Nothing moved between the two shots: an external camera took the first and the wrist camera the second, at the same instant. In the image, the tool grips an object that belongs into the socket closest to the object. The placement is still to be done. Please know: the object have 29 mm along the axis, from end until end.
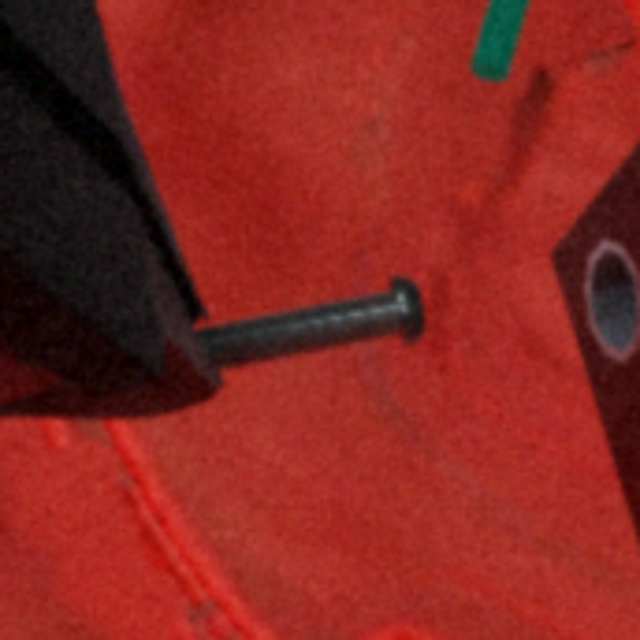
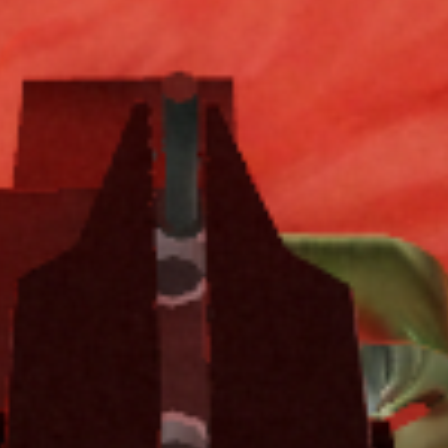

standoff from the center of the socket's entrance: 19.0 mm
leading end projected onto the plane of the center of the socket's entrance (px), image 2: (183, 262)
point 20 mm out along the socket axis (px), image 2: (167, 219)
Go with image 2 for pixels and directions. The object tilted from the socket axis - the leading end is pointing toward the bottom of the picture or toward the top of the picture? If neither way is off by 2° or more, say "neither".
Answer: down
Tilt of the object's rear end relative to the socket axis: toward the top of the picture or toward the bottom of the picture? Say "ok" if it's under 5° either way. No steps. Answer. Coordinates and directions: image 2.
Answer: up
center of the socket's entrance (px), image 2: (171, 260)
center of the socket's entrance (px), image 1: (613, 300)
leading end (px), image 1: (423, 306)
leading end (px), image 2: (181, 223)
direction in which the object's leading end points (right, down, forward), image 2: [0.07, 0.67, 0.74]
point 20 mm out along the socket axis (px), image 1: (417, 325)
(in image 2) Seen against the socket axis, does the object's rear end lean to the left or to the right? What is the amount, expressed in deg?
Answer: right, 1°
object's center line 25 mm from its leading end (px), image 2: (179, 106)
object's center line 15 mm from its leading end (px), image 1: (253, 341)
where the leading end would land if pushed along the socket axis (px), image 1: (609, 284)
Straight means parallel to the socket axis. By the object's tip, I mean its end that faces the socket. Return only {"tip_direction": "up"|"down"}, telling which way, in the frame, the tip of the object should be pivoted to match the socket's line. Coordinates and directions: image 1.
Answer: {"tip_direction": "down"}
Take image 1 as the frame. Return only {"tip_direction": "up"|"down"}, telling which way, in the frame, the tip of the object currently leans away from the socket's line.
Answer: {"tip_direction": "up"}
